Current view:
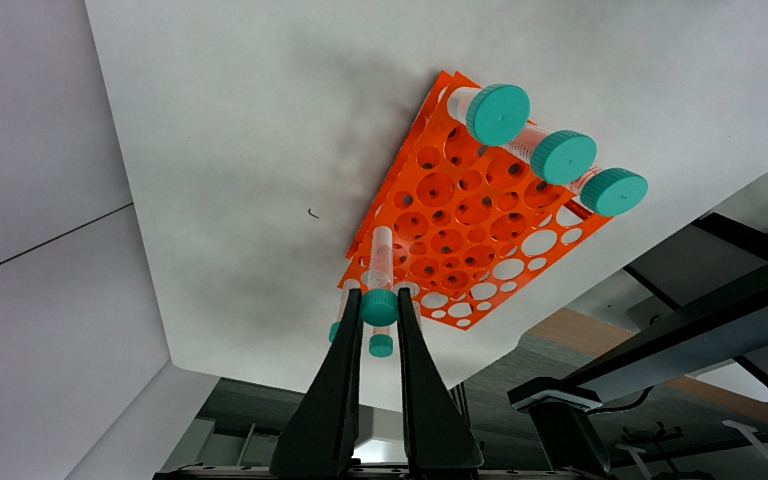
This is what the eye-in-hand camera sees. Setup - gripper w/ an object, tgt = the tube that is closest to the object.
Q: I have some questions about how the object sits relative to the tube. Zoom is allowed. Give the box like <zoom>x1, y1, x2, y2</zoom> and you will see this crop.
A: <zoom>340, 230, 440, 330</zoom>
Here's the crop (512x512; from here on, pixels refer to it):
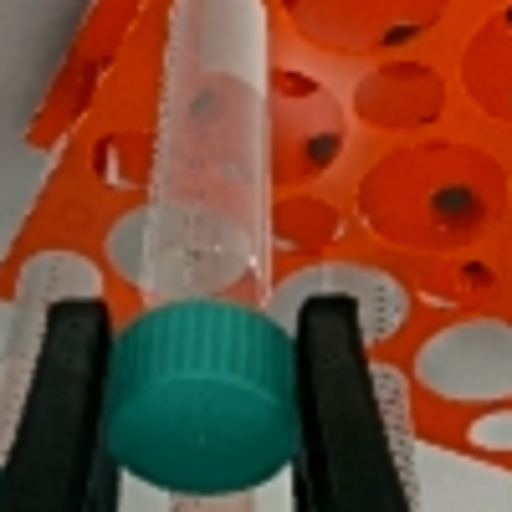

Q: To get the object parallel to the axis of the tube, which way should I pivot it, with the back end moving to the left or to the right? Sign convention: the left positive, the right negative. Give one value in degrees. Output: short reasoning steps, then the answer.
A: Leading end at [205, 361]
10 mm back along its center line: [201, 437]
If it were straight, that would be at [201, 437]
The difference has a component of 0.6 px to the left
At about 9.39 px/mm, that's 0.6 / 9.39 = 0.1 mm
Its back end leans asin(0.1 / 10) = 1° that way, so its leading end points to the right
Final answer: -1

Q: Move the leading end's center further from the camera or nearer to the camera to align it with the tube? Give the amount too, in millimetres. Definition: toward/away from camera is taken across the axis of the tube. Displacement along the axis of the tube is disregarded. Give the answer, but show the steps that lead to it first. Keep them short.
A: Leading end at [205, 361], tube at [204, 289]
Gap along the axis ≈ 15.7 mm
Pushed straight on, it lands at [210, 259]
Its miss has a component of 30.7 px nearer to the camera
Scale that way ≈ 5.45 px/mm
Offset = 30.7 / 5.45 = 5.6 mm
Final answer: Further, 5.6 mm
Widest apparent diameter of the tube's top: 130 px
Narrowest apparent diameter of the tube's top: 88 px
